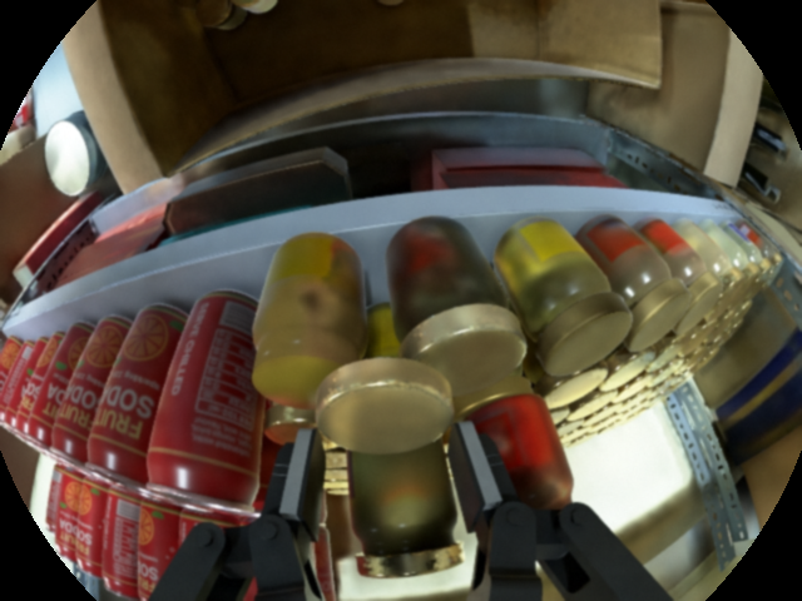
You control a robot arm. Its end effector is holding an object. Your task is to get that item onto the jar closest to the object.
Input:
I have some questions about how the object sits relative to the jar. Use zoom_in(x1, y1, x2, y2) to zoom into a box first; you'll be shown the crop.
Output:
zoom_in(170, 231, 540, 601)
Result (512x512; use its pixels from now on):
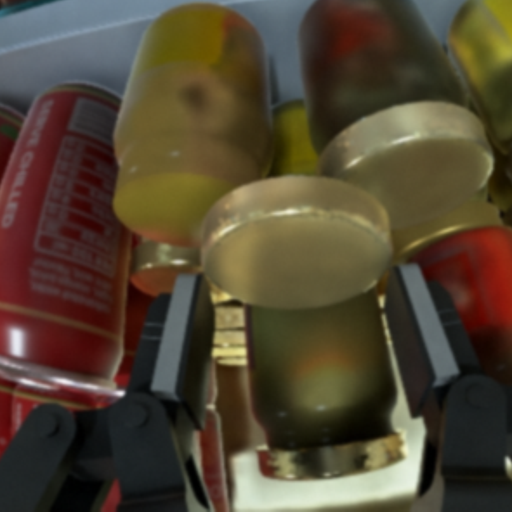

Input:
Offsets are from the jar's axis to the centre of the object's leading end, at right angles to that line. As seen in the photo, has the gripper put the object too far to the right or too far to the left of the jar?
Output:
It has put it too far to the right.

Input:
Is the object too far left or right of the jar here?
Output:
right

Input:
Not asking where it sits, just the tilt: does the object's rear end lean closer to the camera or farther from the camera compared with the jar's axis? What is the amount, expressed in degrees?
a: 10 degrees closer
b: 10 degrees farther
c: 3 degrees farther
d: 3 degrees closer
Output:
a

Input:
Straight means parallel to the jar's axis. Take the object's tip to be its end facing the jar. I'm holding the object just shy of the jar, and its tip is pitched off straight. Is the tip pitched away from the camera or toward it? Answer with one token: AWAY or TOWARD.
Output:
AWAY

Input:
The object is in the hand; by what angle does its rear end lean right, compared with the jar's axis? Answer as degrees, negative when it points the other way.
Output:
-4

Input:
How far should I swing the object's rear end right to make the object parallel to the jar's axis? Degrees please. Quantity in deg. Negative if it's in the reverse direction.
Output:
4
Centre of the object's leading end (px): [296, 238]
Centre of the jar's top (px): [188, 216]
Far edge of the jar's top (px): [196, 248]
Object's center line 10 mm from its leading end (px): [297, 269]
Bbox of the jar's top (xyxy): [112, 173, 266, 248]
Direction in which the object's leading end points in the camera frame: [-0.08, -0.57, 0.81]
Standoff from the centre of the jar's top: 8 mm
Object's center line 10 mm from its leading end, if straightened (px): [300, 272]
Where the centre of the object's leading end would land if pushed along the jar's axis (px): [293, 213]
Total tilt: 10 degrees
